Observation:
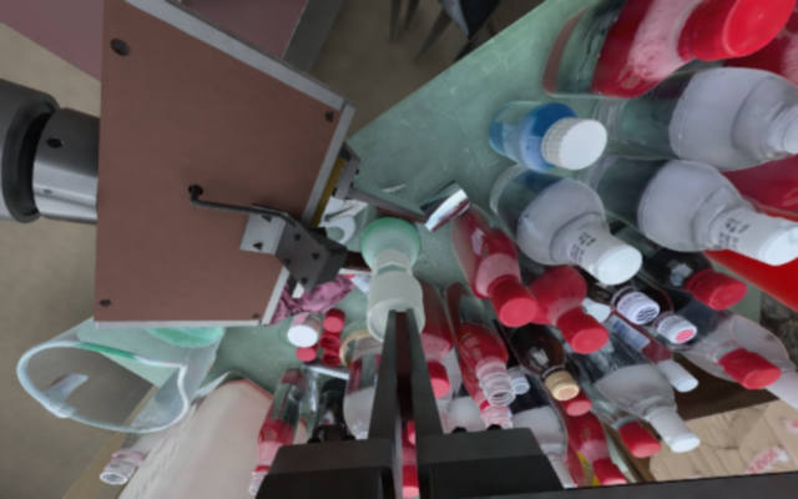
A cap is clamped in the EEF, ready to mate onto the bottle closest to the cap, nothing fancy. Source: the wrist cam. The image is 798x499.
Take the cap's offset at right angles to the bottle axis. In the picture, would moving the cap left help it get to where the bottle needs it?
Yes
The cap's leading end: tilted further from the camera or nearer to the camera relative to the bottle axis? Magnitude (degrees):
3° further
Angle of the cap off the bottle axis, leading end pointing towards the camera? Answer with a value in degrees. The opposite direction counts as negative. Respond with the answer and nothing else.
-3
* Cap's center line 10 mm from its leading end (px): (395, 303)
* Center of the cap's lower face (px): (395, 292)
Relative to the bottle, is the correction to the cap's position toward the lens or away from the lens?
Toward the lens
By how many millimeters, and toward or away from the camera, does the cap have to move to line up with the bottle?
2.9 mm toward the camera.
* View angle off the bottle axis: 34°
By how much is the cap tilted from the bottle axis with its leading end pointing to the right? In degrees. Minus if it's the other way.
1
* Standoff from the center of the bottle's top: 9.0 mm
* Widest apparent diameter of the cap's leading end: 54 px
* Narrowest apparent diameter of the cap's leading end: 45 px
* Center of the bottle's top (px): (392, 280)
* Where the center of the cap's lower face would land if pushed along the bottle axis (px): (394, 283)
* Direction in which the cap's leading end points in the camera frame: [-0.03, -0.43, 0.90]
